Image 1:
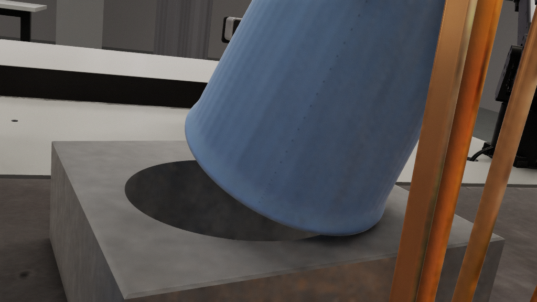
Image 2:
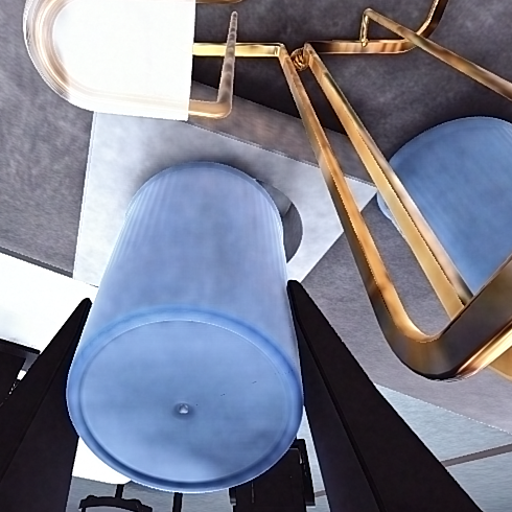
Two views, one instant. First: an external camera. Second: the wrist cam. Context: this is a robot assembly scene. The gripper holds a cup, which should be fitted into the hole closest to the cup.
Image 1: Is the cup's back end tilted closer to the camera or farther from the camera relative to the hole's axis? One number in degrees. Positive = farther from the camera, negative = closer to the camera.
-16
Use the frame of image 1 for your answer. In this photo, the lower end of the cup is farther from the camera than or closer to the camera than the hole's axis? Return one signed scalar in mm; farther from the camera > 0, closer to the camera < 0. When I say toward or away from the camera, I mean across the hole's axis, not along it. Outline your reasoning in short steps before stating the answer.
Image 1: leading end at (287, 157), hole at (237, 192)
Image 2: leading end at (201, 241), hole at (226, 237)
Let g be the gap along the axis, d the offset away from image 1's camera, and s the offset to the right in image 1
s ≈ 17.4 mm
In image 1 it looks 15.8 mm out along the axis: 0.94 g + 0.34 d - 0.02 s = 15.8
In image 2 it looks -12.7 mm across the axis (right is positive): -0.78 d - 0.63 s = -12.7
Solving: g = 16.4 mm, d = 2.2 mm
Final answer: 2.2
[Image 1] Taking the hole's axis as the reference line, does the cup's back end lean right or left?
right
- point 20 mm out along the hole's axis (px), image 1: (243, 143)
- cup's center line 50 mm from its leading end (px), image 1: (347, 44)
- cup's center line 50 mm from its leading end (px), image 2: (196, 289)
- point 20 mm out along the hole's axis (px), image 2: (225, 263)
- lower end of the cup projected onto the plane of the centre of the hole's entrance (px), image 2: (203, 221)
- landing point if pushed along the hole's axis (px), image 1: (281, 196)
